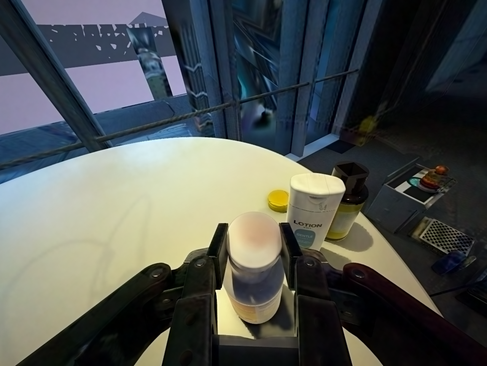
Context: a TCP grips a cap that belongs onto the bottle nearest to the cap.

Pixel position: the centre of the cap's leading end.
(254, 242)
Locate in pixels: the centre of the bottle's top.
(250, 252)
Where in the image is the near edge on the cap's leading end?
(257, 272)
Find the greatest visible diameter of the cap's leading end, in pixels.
55 px
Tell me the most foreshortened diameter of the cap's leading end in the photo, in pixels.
54 px
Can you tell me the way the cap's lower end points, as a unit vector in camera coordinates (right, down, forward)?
[0.08, 0.63, 0.77]
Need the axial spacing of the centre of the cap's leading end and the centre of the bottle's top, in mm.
13 mm
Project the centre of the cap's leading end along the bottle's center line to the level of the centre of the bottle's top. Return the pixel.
(254, 251)
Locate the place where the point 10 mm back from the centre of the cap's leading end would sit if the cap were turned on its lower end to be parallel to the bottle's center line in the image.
(253, 235)
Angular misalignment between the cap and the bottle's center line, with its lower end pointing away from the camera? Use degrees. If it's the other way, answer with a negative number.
11
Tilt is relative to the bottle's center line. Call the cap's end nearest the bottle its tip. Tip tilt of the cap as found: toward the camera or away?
As found, the tip is tilted 11° away from the camera.
